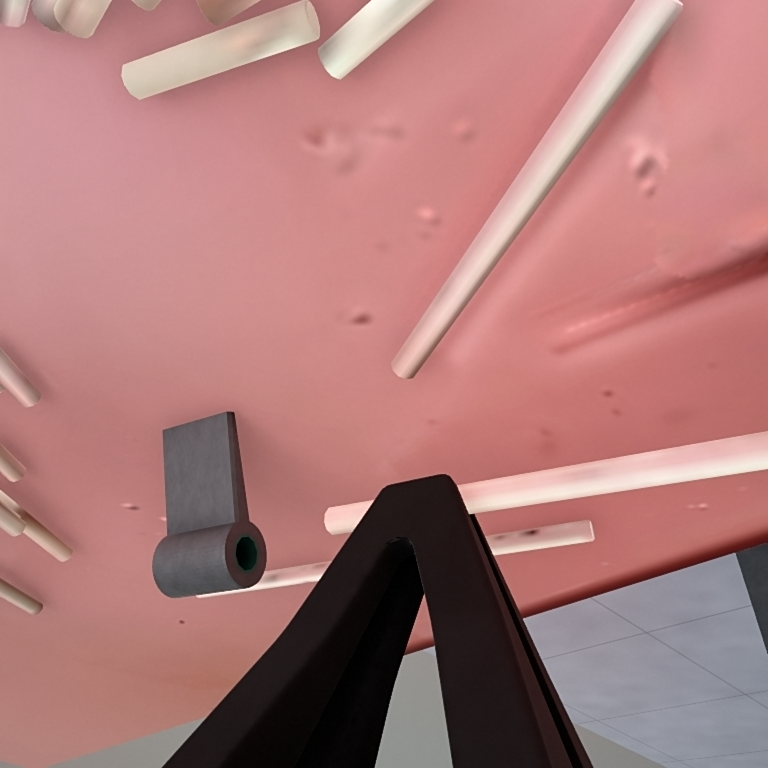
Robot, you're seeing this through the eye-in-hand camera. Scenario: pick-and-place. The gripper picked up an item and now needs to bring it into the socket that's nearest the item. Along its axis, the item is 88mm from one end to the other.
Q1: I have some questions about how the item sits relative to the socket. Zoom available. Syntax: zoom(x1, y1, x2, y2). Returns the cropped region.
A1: zoom(170, 440, 430, 700)
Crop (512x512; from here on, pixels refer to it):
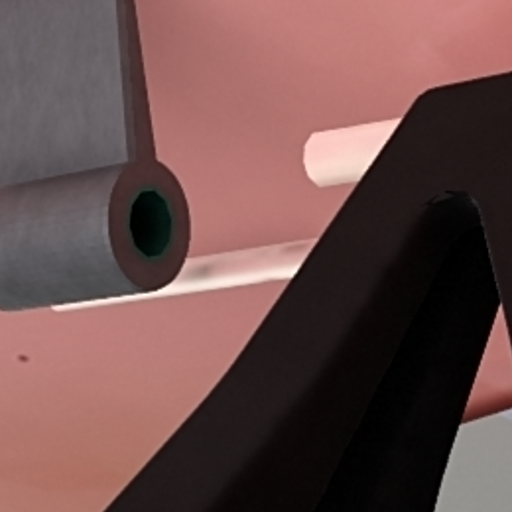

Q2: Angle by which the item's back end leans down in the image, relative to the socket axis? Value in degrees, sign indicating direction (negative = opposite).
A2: 1

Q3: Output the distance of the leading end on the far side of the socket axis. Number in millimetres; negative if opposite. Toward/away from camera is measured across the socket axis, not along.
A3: -2.3

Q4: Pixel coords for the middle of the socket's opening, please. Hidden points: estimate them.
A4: [151, 223]

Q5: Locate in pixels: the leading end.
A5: [316, 160]

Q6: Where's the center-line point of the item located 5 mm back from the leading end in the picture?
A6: [357, 153]

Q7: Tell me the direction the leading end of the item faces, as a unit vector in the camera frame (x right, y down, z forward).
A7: [-0.87, 0.23, 0.43]

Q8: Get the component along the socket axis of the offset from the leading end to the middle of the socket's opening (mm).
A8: 24.3

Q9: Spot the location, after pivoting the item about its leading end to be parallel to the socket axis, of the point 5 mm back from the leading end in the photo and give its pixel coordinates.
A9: [357, 152]

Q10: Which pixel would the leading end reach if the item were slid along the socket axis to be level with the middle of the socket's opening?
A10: [134, 193]
